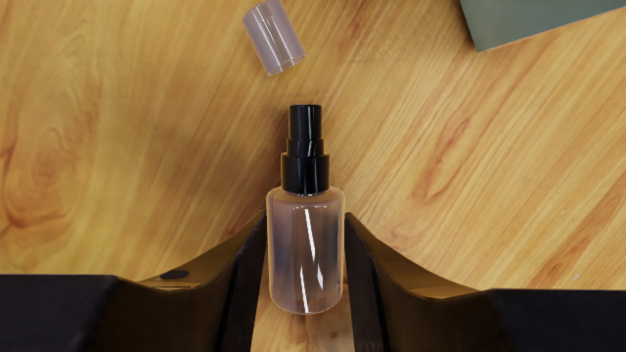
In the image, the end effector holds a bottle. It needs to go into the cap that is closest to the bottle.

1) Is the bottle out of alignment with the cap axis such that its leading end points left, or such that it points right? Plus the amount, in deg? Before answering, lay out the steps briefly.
Leading end at [305, 104]
50 mm back along its center line: [305, 212]
If it were straight, that would be at [352, 201]
The difference has a component of 46.1 px left
At about 2.09 px/mm, that's 46.1 / 2.09 = 22.1 mm
Its tail end leans asin(22.1 / 50) = 26° that way, so its leading end points right
=> right, 26°
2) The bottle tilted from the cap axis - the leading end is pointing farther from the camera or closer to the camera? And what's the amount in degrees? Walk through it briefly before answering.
If it were straight, the bottle would be seen about 89° from end-on
It's seen about 89° from end-on
Its tail end leans 89 - 89 = 0°
=> 0°
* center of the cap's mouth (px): [287, 65]
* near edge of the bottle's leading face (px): [305, 104]
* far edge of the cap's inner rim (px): [288, 67]
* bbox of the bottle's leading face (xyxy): [288, 104, 322, 105]
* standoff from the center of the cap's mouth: 18.7 mm
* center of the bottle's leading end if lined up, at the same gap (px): [306, 104]
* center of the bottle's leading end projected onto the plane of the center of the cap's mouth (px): [285, 64]
